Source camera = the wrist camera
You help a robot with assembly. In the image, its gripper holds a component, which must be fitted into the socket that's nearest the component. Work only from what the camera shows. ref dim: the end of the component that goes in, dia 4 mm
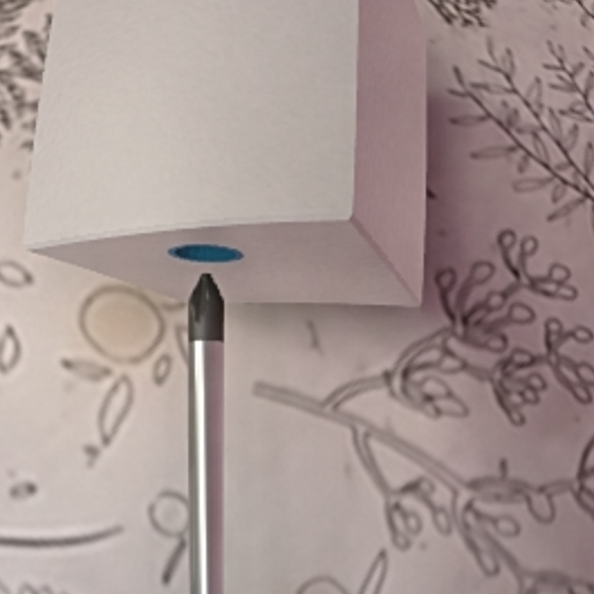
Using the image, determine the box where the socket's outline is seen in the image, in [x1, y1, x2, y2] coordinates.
[174, 246, 236, 261]
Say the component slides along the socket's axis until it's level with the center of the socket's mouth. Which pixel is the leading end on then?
[207, 261]
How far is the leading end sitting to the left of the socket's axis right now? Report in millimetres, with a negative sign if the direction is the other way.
-0.2
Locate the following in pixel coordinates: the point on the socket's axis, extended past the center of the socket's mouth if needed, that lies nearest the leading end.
[204, 266]
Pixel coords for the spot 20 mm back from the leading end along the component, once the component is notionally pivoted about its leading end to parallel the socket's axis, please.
[195, 453]
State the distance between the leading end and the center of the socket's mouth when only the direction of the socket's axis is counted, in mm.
1.5
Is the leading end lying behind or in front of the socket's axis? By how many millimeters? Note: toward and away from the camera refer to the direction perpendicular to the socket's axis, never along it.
3.3 mm behind
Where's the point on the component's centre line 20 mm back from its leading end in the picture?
[205, 453]
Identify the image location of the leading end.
[206, 273]
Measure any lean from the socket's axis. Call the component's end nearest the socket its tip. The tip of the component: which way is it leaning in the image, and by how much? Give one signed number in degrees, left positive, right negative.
3.2°
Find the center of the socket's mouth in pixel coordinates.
[205, 253]
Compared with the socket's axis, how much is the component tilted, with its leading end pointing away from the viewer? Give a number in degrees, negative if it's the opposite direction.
-2.0
